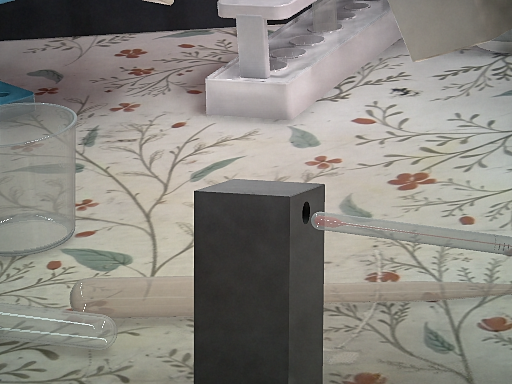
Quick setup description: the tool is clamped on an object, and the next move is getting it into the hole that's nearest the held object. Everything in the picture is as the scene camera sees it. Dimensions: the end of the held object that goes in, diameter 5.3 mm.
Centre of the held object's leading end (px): (311, 219)
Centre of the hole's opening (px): (306, 212)
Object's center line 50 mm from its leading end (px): (479, 242)
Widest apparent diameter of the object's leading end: 16 px
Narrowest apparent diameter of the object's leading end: 5 px
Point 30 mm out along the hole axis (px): (404, 218)
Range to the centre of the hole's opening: 53.5 cm
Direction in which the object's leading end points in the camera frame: [-0.94, -0.12, 0.32]
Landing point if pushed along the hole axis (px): (300, 218)
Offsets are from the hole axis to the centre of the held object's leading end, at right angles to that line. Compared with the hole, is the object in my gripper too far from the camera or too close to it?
It's too close to the camera.
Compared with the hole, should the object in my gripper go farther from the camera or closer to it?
It should go farther from the camera.
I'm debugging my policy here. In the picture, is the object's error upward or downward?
Downward
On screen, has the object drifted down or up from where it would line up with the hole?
Down
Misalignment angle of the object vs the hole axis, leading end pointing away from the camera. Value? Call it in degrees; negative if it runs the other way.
-2
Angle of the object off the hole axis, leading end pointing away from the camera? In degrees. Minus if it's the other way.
-2
